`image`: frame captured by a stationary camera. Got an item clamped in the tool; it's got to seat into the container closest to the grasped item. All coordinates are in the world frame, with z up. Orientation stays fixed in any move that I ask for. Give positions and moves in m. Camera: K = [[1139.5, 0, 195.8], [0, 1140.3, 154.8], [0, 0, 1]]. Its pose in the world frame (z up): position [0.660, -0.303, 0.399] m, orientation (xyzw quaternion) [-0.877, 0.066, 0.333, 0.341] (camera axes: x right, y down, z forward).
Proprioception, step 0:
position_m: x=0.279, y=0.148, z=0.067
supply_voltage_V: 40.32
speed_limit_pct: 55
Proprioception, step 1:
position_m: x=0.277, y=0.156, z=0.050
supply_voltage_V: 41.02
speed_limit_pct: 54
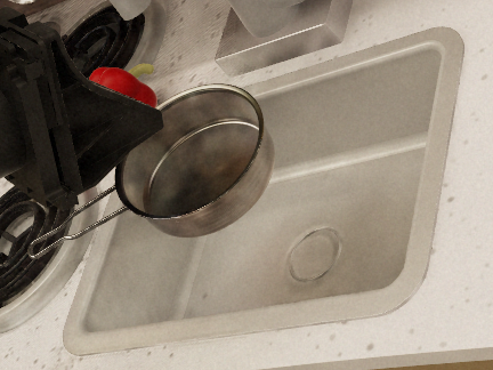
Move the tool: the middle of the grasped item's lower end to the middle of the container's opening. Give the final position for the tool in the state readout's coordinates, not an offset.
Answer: x=0.295, y=0.148, z=0.033
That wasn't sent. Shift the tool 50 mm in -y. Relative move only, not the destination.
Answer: x=0.000, y=-0.050, z=0.000
